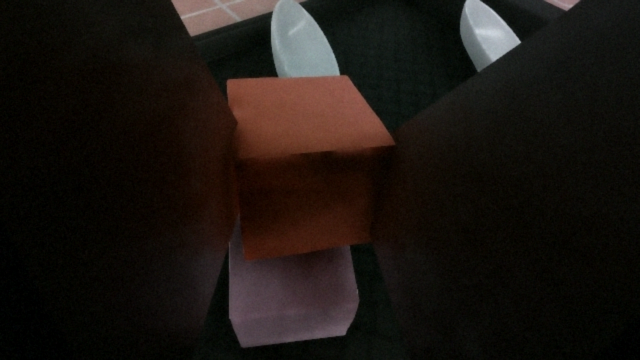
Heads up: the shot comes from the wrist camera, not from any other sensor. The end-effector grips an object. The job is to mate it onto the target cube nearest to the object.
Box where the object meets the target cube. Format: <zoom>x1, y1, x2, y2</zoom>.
<zoom>130, 20, 470, 360</zoom>
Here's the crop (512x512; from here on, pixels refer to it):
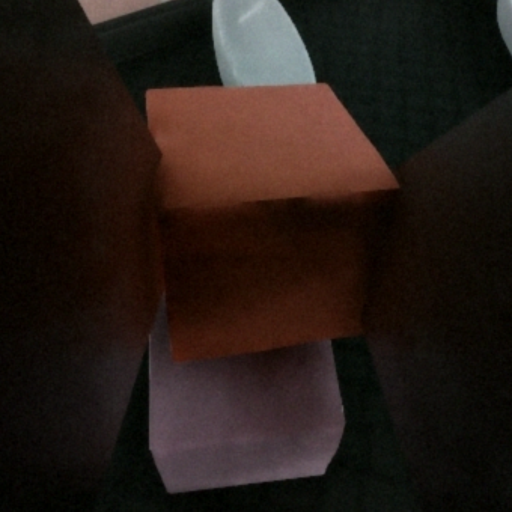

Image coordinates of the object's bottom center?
(253, 276)

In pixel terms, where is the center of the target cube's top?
(240, 347)

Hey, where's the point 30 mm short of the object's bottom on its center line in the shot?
(259, 138)

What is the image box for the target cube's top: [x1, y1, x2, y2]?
[144, 265, 349, 453]

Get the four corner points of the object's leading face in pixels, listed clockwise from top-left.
(159, 227), (310, 213), (367, 336), (172, 366)

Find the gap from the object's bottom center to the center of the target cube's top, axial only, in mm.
5 mm

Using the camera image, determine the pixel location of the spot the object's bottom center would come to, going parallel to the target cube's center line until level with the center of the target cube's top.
(252, 290)

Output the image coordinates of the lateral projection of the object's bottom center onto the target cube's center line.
(240, 335)

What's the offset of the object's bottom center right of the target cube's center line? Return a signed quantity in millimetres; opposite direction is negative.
2

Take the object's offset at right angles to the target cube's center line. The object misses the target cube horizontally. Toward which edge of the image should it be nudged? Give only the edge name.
left

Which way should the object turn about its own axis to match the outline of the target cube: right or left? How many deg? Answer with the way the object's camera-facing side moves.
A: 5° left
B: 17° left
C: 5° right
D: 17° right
A

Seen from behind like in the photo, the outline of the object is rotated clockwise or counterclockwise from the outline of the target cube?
counterclockwise

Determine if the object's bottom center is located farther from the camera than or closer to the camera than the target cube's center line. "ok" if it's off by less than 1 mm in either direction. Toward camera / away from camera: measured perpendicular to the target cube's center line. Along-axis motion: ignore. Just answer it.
farther

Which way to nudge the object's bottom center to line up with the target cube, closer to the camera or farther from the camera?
closer

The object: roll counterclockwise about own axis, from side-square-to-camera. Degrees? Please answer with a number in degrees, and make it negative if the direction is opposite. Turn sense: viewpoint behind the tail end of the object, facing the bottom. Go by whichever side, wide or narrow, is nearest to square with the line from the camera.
13

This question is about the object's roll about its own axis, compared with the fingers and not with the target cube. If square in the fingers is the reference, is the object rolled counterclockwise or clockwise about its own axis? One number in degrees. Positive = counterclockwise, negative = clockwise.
12

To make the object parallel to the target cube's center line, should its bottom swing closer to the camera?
no

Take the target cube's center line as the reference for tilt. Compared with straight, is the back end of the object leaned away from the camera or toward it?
Away from the camera
